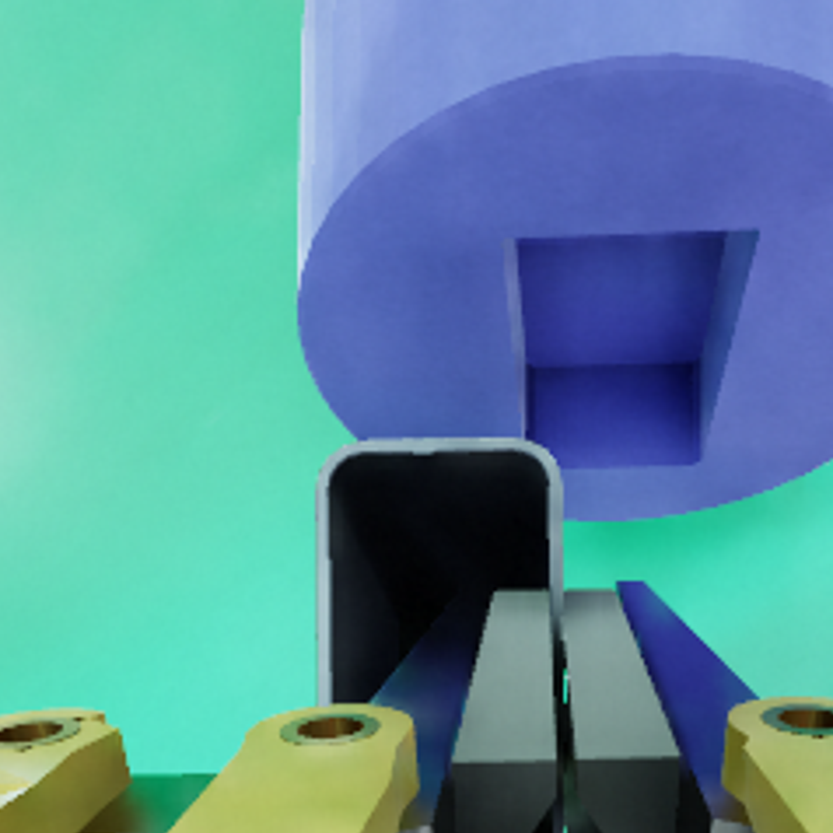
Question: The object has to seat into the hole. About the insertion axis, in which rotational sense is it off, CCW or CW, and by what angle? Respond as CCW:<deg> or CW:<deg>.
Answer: CW:2.0
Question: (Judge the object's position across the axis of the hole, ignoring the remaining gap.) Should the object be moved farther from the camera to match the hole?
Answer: Yes
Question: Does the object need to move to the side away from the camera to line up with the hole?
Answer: Yes
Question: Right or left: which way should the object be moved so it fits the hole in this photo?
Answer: right
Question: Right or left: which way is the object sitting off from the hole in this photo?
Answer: left
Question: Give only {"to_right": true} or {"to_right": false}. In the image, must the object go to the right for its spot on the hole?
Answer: {"to_right": true}
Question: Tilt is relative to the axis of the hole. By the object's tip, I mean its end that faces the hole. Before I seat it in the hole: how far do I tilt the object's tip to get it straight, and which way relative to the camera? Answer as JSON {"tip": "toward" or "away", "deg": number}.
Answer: {"tip": "away", "deg": 1.8}
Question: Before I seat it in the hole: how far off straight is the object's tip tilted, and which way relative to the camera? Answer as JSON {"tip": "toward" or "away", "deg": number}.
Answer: {"tip": "toward", "deg": 1.8}
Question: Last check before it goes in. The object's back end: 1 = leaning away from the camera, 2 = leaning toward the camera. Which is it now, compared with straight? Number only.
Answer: 1
